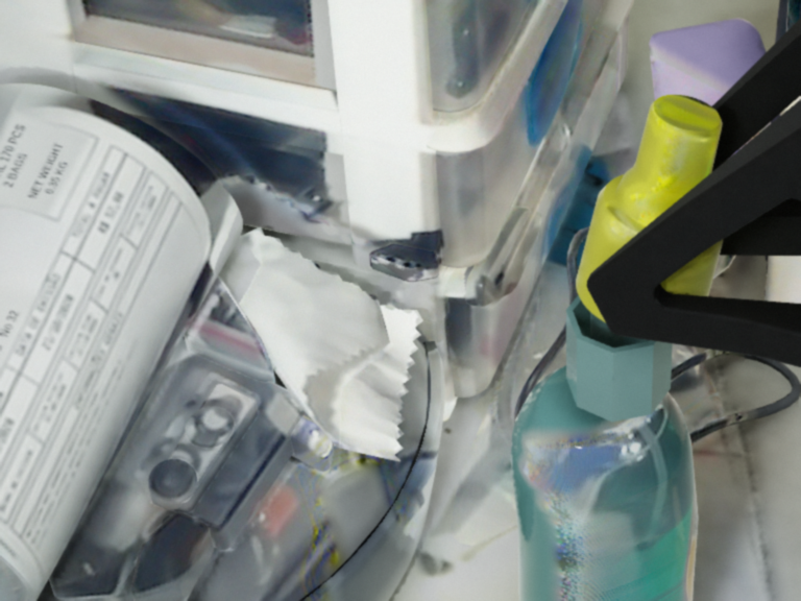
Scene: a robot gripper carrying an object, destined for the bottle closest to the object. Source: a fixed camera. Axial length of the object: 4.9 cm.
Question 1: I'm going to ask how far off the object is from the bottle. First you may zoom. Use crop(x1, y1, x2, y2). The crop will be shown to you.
crop(461, 20, 801, 360)
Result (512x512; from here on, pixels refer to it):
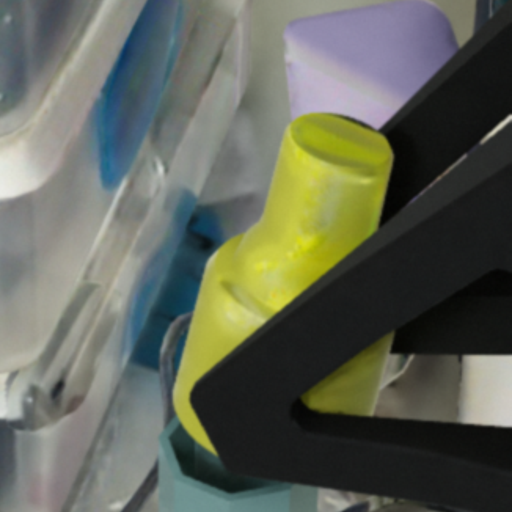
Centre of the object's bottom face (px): (268, 419)
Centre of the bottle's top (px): (238, 443)
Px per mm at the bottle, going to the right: 6.8
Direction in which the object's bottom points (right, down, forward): [-0.15, 0.79, 0.59]
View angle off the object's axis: 55.1°
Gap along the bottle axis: 3.4 mm
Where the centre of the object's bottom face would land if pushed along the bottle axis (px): (267, 436)
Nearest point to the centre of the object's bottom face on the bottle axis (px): (238, 427)
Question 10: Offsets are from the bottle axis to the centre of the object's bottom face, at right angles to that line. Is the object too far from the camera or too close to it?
Too far from the camera, by 1.7 mm.
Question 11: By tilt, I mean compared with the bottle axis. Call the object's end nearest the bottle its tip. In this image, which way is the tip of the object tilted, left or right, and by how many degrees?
Left, 10.9 degrees
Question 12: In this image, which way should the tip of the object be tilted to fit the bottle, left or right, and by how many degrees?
Right, 10.9 degrees
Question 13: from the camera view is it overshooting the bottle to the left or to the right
to the right
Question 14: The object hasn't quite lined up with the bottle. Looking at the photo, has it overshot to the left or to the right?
It has overshot to the right.
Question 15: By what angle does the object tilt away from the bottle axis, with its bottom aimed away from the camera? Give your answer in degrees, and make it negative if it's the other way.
-8.4
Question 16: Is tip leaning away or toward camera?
toward
